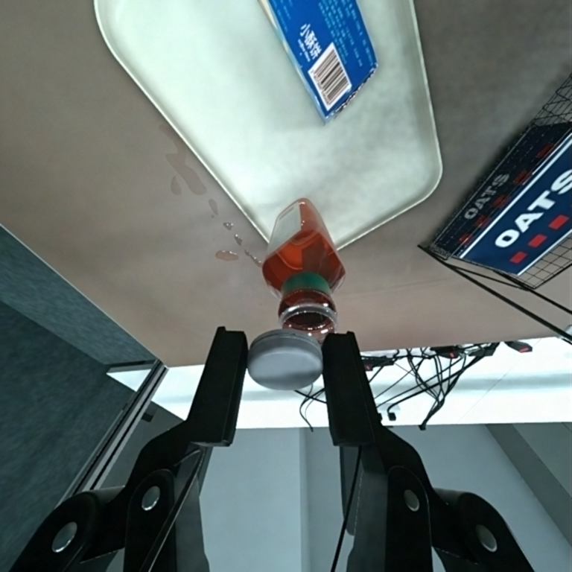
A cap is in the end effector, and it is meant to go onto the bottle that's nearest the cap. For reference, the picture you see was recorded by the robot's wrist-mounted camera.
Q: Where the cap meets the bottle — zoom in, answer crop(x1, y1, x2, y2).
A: crop(180, 270, 380, 470)
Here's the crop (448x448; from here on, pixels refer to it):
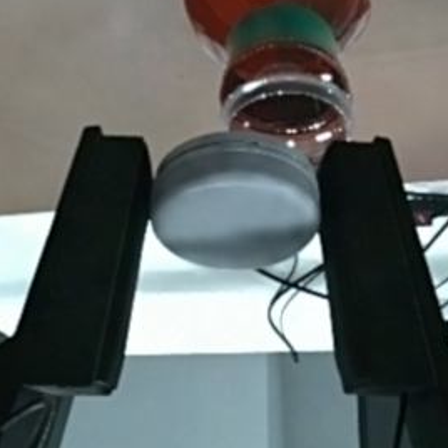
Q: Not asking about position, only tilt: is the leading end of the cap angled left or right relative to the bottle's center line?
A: Left
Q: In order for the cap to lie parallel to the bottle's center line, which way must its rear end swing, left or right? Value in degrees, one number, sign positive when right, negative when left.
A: -3
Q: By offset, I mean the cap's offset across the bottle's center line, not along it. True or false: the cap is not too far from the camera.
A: True
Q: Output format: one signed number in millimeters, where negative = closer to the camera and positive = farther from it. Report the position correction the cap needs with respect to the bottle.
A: 5.2
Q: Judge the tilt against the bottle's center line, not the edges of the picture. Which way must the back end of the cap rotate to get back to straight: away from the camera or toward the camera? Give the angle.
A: Away from the camera, 3°
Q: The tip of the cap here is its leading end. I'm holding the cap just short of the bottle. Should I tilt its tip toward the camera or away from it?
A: Toward the camera.
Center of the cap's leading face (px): [235, 185]
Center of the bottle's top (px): [288, 165]
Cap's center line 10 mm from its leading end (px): [235, 223]
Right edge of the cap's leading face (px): [315, 183]
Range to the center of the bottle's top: 11.4 cm
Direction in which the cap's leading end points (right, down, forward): [0.00, -0.56, 0.83]
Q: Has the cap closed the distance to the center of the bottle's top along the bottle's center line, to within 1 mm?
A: No
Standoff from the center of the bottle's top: 9.6 mm
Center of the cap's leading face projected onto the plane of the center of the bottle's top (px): [236, 153]
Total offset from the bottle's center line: 15.1 mm
